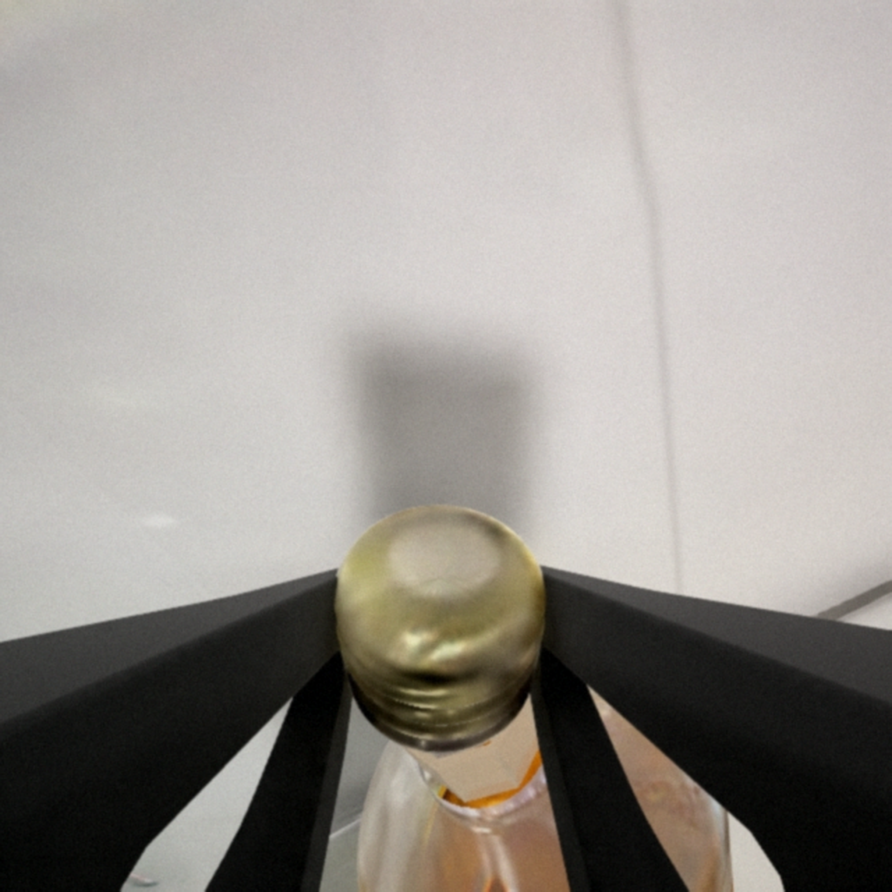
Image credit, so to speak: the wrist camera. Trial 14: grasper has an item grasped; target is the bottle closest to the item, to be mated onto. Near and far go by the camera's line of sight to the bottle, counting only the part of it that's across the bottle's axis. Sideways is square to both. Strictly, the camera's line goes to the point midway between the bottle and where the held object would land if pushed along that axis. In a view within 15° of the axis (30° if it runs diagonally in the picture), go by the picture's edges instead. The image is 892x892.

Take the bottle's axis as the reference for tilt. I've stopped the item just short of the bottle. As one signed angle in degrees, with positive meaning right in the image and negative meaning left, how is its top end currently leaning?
16°
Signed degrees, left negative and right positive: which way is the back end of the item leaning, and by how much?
+16°
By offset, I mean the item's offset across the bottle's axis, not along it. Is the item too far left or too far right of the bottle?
right
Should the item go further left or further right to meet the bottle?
left
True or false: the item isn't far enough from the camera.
False
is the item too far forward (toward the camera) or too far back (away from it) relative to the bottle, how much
too far back, 1.8 mm
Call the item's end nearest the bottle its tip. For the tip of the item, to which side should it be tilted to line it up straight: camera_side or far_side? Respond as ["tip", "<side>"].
["tip", "camera_side"]
